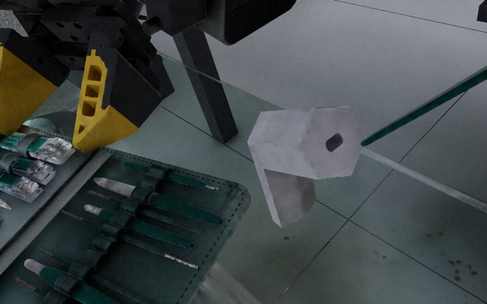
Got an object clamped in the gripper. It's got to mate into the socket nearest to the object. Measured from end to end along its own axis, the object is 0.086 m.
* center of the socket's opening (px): [334, 142]
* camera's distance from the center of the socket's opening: 14.7 cm
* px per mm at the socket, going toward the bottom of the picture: 2.9
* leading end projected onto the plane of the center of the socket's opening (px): [334, 142]
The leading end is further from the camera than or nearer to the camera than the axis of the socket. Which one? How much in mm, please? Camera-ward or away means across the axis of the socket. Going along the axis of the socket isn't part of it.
0 mm
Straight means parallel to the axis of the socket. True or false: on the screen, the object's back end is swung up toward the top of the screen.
True
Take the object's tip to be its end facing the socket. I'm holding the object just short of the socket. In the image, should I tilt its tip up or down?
Up
